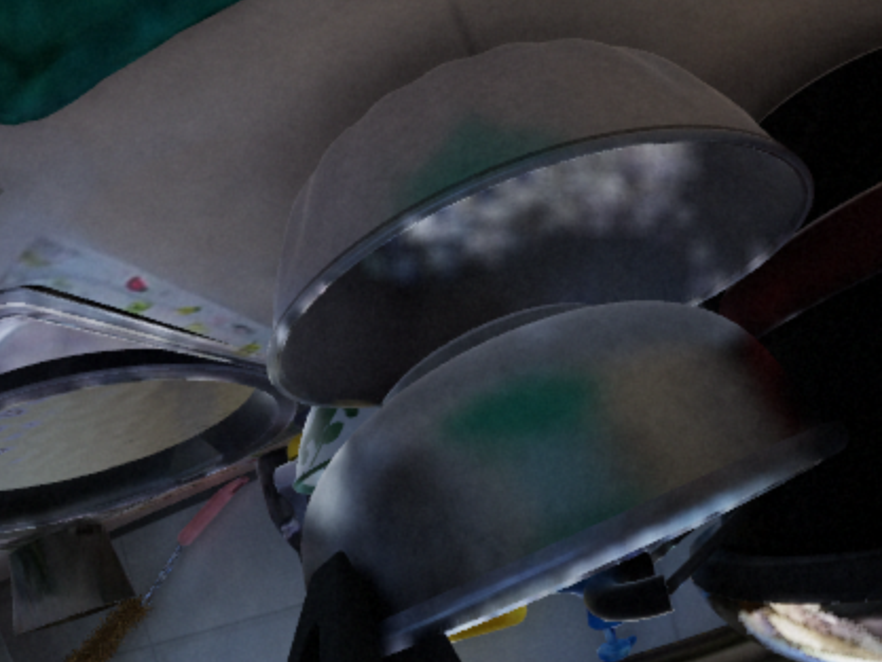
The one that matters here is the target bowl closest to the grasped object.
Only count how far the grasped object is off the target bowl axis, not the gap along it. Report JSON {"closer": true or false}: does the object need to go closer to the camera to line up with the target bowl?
{"closer": false}
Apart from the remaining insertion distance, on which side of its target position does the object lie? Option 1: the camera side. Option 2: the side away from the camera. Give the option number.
1
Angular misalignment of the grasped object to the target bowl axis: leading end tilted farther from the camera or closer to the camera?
farther
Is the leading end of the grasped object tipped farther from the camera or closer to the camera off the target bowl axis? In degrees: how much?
9 degrees farther
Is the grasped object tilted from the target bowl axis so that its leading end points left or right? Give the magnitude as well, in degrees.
7 degrees left
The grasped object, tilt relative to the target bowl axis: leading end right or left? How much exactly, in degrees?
7 degrees left
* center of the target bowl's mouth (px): (552, 307)
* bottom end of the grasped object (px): (496, 377)
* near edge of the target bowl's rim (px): (528, 175)
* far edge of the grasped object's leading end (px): (517, 410)
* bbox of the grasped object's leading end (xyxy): [375, 300, 610, 439]
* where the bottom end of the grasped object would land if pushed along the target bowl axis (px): (477, 324)
